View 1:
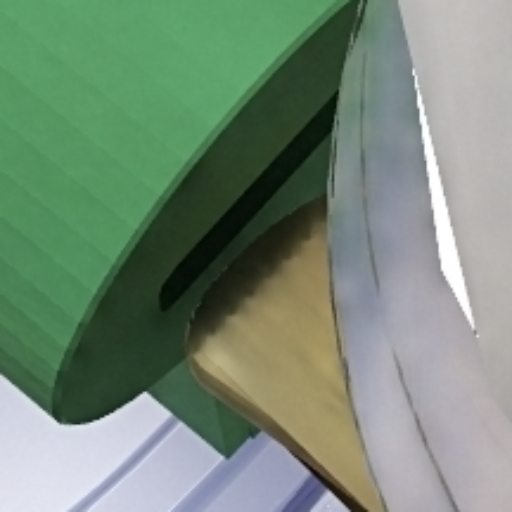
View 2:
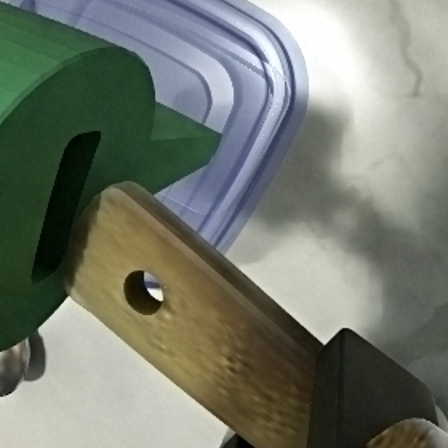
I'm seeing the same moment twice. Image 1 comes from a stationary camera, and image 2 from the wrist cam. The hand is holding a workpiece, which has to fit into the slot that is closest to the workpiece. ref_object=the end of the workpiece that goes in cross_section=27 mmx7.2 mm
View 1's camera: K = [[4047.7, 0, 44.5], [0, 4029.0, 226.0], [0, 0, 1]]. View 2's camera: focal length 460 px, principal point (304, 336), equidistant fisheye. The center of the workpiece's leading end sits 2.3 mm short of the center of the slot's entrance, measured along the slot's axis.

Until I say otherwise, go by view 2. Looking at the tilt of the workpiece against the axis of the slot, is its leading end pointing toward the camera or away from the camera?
away
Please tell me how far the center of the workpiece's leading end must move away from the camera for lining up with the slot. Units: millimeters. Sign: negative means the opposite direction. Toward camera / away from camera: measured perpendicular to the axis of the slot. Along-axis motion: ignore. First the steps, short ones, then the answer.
View 2: leading end at (81, 225), slot at (62, 210)
View 1: leading end at (255, 246), slot at (262, 189)
Let g be the gap along the axis, d the offset away from view 2's camera, and s the offset downward in view 2
s ≈ 0.7 mm
In view 2 it looks 4.7 mm out along the axis: 0.89 g + 0.45 d = 4.7
In view 1 it looks 4.8 mm across the axis (down is positive): 0.71 d + 0.71 s = 4.8
Solving: g = 2.2 mm, d = 6.1 mm
Answer: -6.1
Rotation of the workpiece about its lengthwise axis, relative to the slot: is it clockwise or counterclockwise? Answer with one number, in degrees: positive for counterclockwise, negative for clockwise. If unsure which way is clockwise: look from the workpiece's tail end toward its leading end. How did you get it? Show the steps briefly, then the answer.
Across its leading end, its midline runs from (65, 261) to (99, 186)
Matched to the slot, that would run from (65, 261) to (99, 186)
So it's rolled about 0°
Answer: 0
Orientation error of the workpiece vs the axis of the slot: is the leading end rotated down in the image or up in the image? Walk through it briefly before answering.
Leading end at (81, 225)
50 mm back along its center line: (283, 396)
If it were straight, that would be at (308, 357)
The difference has a component of 46.3 px down in the image
At about 5.47 px/mm, that's 46.3 / 5.47 = 8.5 mm
Its tail end leans asin(8.5 / 50) = 10° that way, so its leading end points up in the image
Answer: up
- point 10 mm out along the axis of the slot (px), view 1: (341, 253)
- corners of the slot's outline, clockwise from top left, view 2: (69, 135), (104, 129), (59, 268), (28, 289)
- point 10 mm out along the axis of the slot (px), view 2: (105, 235)
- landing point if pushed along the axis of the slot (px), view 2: (72, 220)
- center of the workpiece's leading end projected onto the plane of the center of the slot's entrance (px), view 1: (238, 232)
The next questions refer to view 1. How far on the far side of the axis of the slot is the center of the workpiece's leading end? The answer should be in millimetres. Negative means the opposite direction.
3.9
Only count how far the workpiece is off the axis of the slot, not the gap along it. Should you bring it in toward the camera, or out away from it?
In toward the camera
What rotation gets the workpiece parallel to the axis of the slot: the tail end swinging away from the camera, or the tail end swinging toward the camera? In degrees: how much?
away, 8°
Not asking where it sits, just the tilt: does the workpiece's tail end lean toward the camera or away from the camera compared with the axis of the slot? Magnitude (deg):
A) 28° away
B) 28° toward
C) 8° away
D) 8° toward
D
